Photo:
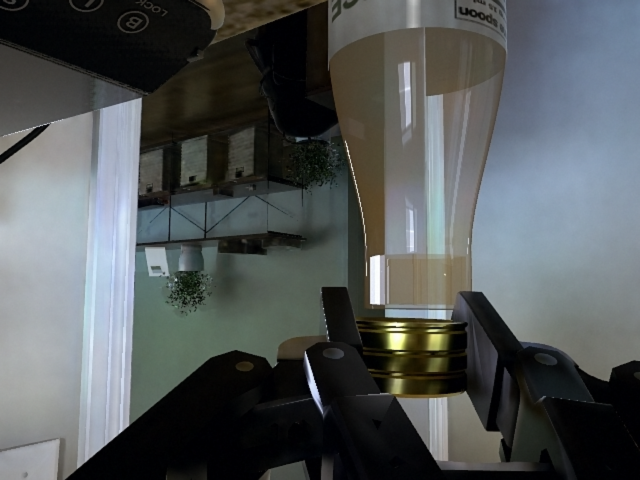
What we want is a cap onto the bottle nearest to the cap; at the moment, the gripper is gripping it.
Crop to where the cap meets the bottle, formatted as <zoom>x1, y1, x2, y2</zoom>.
<zoom>280, 200, 520, 440</zoom>
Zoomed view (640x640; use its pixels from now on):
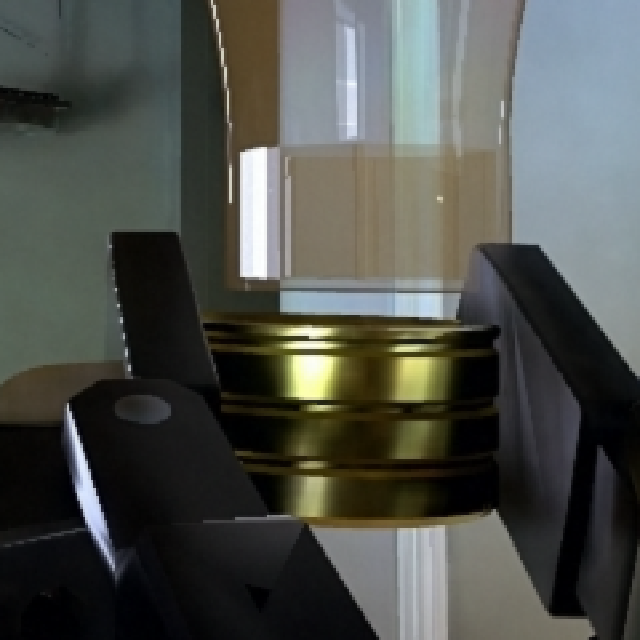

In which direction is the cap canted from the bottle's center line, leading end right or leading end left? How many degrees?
1 degree right
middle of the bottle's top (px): (367, 289)
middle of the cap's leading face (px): (330, 319)
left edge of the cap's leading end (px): (165, 314)
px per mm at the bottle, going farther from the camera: 0.2
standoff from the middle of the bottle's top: 2.8 mm
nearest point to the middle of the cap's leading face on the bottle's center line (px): (367, 314)
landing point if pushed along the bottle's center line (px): (330, 292)
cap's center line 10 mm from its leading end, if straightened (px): (331, 416)
